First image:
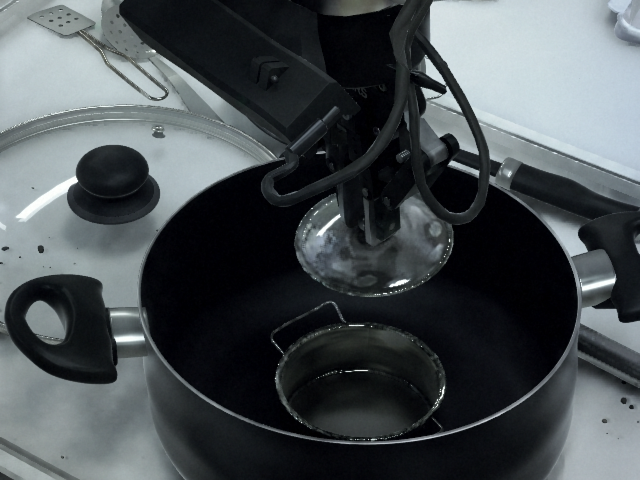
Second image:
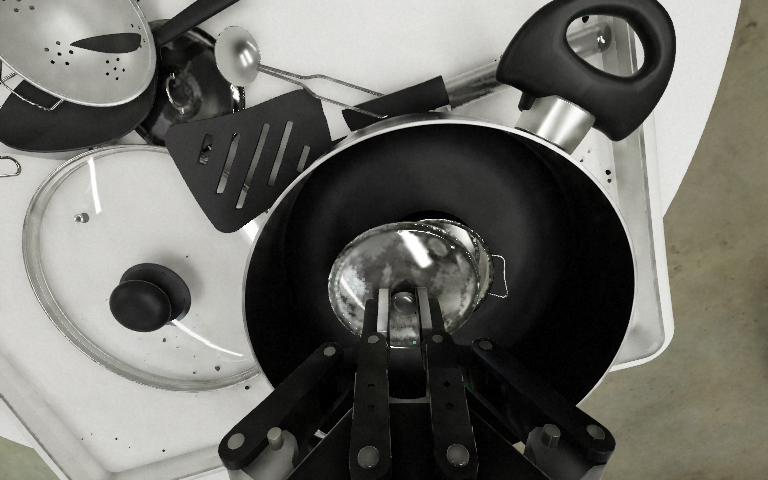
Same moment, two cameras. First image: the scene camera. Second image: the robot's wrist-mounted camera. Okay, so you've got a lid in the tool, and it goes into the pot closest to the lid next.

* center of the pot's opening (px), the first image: [359, 285]
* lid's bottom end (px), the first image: [374, 240]
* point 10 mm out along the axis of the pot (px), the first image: [359, 271]
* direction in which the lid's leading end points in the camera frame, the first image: [0.06, 0.72, 0.69]
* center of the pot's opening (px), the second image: [437, 323]
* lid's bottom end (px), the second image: [404, 290]
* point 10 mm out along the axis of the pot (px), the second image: [439, 332]
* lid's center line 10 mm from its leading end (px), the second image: [405, 300]
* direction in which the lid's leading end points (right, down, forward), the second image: [0.00, -0.45, 0.89]
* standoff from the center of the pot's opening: 4.9 mm
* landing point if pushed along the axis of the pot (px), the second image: [403, 286]
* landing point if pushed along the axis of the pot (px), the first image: [373, 247]
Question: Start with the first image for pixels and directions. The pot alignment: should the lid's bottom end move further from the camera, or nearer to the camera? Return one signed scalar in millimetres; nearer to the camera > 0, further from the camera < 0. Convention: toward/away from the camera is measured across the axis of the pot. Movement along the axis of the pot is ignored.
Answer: +33.0
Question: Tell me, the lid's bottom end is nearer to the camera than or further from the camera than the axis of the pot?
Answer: further
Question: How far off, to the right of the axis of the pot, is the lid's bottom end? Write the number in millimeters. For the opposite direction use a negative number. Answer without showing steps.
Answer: +7.3
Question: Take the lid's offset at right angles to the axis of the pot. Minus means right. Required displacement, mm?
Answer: 7.3 mm
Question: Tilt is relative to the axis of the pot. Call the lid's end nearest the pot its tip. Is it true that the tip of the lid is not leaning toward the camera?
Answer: Yes
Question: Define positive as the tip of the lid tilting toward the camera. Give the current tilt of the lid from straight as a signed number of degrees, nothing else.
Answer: -5
